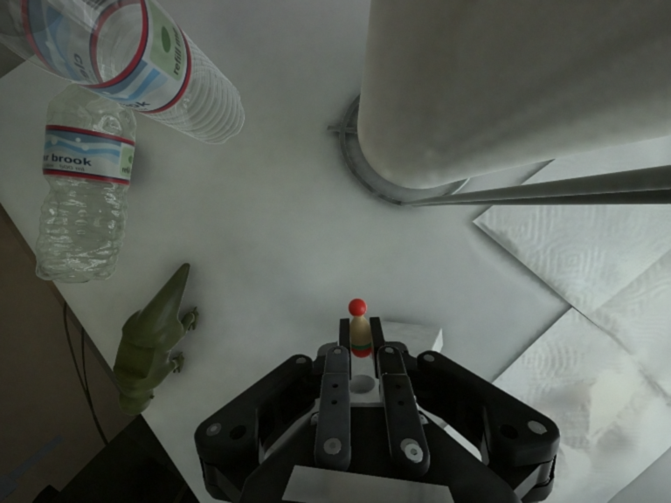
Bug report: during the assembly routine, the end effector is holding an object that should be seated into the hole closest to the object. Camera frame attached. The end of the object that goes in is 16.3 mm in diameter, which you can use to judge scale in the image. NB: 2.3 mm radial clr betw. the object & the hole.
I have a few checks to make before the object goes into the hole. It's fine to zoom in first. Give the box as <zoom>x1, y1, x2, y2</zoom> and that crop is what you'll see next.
<zoom>290, 300, 430, 440</zoom>
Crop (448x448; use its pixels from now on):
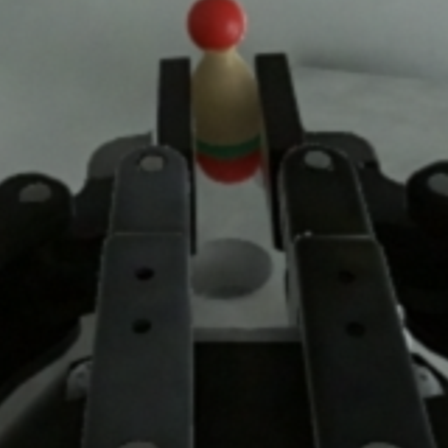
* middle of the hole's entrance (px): (224,267)
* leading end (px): (230,167)
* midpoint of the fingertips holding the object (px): (224,92)
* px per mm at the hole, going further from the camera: 2.9
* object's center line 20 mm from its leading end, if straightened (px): (220,77)
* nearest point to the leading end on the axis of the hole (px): (212,167)
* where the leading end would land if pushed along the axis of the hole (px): (242,267)
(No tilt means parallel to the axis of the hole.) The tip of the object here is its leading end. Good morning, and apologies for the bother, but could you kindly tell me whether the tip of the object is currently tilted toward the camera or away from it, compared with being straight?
Away
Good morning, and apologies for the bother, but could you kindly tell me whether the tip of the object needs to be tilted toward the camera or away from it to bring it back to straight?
Toward
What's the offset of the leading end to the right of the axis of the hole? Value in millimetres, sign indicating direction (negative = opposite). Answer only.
3.8
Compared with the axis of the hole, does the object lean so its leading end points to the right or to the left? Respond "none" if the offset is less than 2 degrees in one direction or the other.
none
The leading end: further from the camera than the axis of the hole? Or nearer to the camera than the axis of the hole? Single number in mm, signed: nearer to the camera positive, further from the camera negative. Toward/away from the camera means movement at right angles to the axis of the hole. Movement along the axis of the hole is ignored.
0.5
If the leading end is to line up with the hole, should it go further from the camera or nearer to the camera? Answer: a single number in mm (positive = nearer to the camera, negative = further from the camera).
-0.5
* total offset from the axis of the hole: 3.9 mm
